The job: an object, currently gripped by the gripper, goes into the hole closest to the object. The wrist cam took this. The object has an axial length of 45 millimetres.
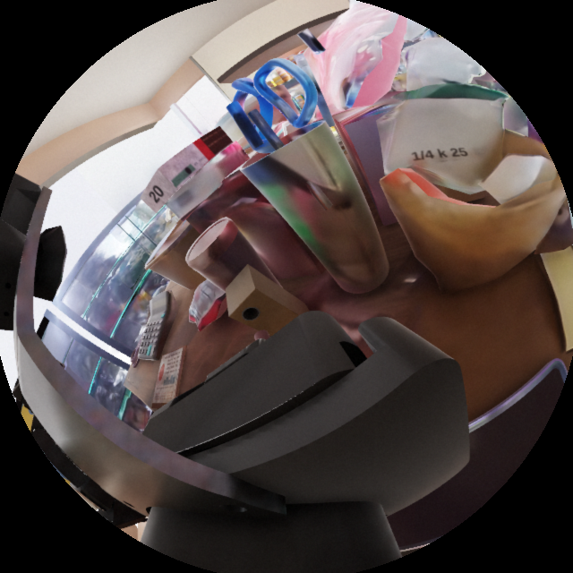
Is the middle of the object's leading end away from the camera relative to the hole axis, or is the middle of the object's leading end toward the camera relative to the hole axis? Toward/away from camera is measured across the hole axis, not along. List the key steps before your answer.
Leading end at (261, 334), hole at (250, 314)
Gap along the axis ≈ 17.9 mm
Pushed straight in, it lands at (255, 316)
Its miss has a component of 4.1 px away from the camera
Scale that way ≈ 0.98 px/mm
Offset = 4.1 / 0.98 = 4.2 mm
Final answer: Away

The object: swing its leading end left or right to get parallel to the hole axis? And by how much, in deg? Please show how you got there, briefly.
Leading end at (261, 334)
10 mm back along its center line: (266, 346)
If it were straight, that would be at (264, 346)
The difference has a component of 1.7 px right
At about 1.54 px/mm, that's 1.7 / 1.54 = 1.1 mm
Its rear end leans asin(1.1 / 10) = 6° that way, so its leading end points left
Final answer: Right, 6 deg
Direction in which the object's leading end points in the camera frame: [-0.41, -0.59, 0.69]
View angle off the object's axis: 55 deg
